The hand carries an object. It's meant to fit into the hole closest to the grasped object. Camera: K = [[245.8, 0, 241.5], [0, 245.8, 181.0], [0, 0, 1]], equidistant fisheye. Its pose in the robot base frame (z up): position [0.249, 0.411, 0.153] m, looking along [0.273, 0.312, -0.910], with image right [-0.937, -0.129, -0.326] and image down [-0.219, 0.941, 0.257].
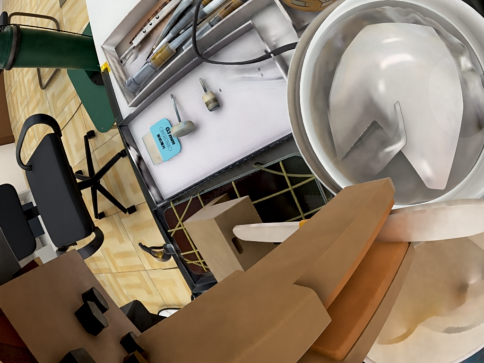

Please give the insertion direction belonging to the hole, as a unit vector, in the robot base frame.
[0.67, 0.52, -0.54]
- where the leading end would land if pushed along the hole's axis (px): (229, 233)
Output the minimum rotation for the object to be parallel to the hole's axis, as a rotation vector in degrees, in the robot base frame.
[2, -3, -1]
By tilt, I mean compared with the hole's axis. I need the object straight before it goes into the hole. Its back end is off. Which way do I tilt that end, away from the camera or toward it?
Away from the camera.
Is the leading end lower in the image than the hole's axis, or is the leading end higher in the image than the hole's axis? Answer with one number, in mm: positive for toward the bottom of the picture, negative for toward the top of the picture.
-7
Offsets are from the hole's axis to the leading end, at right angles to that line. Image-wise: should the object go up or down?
Down
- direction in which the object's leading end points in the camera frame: [-0.47, 0.19, 0.86]
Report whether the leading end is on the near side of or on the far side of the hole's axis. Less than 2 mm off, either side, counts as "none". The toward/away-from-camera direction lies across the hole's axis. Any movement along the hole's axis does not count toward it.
near side
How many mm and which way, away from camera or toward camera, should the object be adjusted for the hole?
5 mm away from the camera.
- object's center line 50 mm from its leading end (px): (304, 230)
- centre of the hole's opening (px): (237, 245)
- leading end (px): (235, 232)
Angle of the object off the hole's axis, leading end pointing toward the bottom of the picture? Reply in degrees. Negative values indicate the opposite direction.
-1
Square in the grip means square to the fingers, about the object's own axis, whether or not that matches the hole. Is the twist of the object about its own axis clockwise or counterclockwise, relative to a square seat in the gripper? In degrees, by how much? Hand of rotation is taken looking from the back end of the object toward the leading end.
counterclockwise, 5°
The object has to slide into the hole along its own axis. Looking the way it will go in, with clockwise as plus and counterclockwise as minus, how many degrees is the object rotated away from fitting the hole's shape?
-9°
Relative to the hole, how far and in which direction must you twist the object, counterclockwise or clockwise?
Twist it 9° clockwise.
